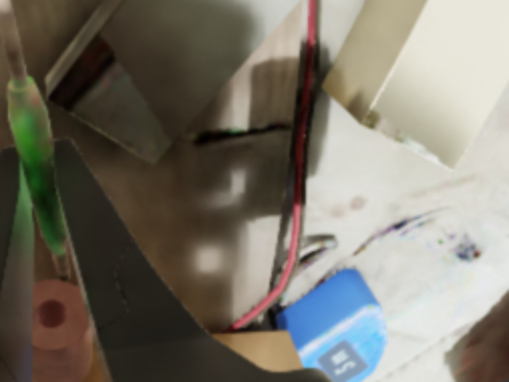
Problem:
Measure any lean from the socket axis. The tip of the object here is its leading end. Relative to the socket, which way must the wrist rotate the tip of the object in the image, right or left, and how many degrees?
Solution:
Left, 4 degrees

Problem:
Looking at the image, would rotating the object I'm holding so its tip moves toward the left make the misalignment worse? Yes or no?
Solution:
No

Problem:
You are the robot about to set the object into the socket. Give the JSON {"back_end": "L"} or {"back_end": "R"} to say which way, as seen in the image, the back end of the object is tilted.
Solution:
{"back_end": "L"}

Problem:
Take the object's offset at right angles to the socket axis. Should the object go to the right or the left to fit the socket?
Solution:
It should go to the left.

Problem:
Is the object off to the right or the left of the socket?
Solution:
It's off to the right.
